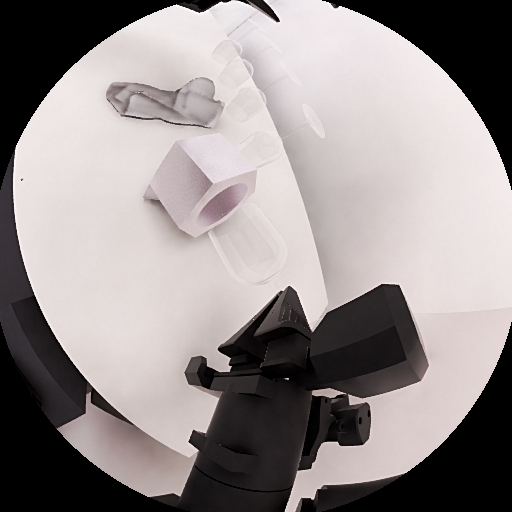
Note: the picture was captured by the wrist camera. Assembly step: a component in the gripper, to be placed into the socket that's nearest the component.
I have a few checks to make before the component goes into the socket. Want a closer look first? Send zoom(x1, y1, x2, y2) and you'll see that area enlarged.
zoom(170, 130, 340, 300)
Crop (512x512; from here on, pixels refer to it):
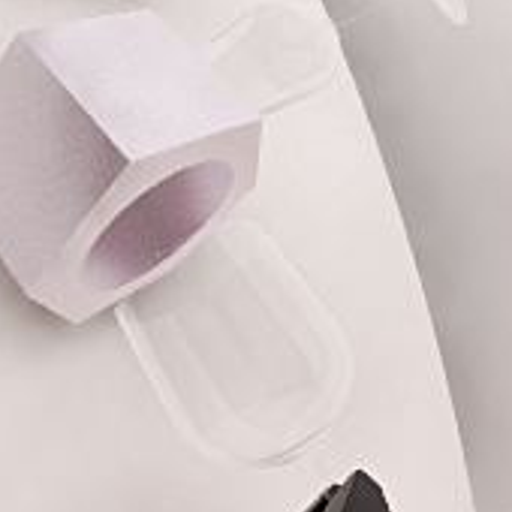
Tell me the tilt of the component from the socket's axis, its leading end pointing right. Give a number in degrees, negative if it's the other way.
+6.0
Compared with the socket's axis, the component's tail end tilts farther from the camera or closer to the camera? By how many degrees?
closer, 5.7°
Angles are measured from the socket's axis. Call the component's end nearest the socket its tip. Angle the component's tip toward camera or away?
toward
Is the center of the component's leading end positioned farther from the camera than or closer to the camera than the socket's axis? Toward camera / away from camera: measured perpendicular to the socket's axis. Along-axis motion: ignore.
farther
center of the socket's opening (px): [158, 230]
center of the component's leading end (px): [190, 272]
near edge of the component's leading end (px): [168, 245]
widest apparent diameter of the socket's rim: 194 px
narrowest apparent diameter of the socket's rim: 66 px
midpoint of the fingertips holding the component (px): [354, 482]
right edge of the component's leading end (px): [261, 225]
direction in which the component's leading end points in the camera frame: [-0.54, -0.83, 0.12]
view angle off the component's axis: 69.9°
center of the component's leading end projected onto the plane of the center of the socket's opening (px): [162, 238]
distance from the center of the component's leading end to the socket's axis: 9 mm
